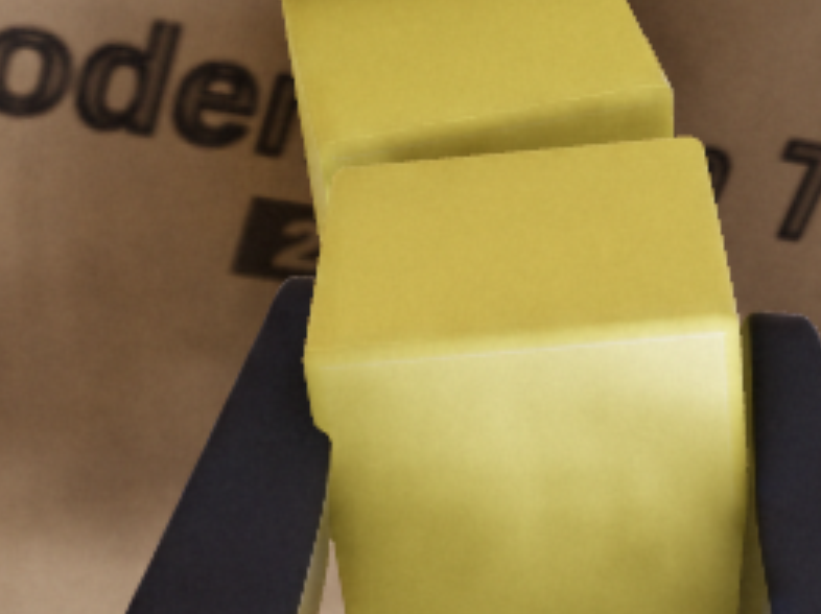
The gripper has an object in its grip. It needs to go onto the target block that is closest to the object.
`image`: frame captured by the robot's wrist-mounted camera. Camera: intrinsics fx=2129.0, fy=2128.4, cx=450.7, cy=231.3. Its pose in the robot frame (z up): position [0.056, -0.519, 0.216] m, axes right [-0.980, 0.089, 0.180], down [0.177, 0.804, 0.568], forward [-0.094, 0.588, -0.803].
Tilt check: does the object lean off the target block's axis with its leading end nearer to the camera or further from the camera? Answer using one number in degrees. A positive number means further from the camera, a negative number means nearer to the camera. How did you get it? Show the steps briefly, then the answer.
Leading end at (532, 309)
20 mm back along its center line: (536, 467)
If it were straight, that would be at (598, 498)
The difference has a component of 42.7 px nearer to the camera
At about 11.58 px/mm, that's 42.7 / 11.58 = 3.7 mm
Its rear end leans asin(3.7 / 20) = 11° that way, so its leading end points further from the camera
Final answer: +11
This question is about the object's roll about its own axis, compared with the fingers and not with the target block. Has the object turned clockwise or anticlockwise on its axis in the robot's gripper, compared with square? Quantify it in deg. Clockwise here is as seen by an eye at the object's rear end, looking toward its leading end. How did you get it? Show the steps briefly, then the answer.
Across its leading end, its midline runs from (353, 324) to (712, 293)
Square in the fingers, that would run from (352, 295) to (710, 322)
So it's rolled about 11° anticlockwise
Final answer: anticlockwise, 11°
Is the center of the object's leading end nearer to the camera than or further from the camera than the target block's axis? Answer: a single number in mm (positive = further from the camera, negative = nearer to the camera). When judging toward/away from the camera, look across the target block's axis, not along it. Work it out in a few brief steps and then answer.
Leading end at (532, 309), target block at (512, 263)
Gap along the axis ≈ 6.3 mm
Pushed straight on, it lands at (514, 257)
Its miss has a component of 4.7 px nearer to the camera
Scale that way ≈ 10.81 px/mm
Offset = 4.7 / 10.81 = 0.4 mm
Final answer: -0.4
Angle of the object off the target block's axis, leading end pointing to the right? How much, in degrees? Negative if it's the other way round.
+9
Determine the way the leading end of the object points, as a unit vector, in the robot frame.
[-0.18, 0.15, -0.97]
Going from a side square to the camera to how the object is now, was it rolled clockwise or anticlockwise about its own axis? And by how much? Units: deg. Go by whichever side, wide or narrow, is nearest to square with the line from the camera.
anticlockwise, 4°
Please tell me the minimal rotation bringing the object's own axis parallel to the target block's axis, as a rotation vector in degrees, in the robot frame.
[-9, -11, 0]
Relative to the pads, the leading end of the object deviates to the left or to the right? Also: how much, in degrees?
0°
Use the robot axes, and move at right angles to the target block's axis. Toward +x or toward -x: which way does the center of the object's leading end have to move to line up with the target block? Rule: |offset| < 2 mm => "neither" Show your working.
Move to the right ≈ -0.2 mm, along [-0.98, -0.20, 0.00]
Move further from the camera ≈ 0.4 mm, along [-0.20, 0.98, 0.00]
x: -0.2 × -0.98 + 0.4 × -0.2 = 0.1 mm
Final answer: neither
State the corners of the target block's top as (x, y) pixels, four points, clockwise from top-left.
(317, 149), (677, 85), (686, 365), (360, 427)
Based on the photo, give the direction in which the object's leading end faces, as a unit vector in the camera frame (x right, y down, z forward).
[0.02, -0.46, 0.89]
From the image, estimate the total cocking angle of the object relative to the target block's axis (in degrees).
14°
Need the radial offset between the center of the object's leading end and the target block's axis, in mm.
0.5 mm
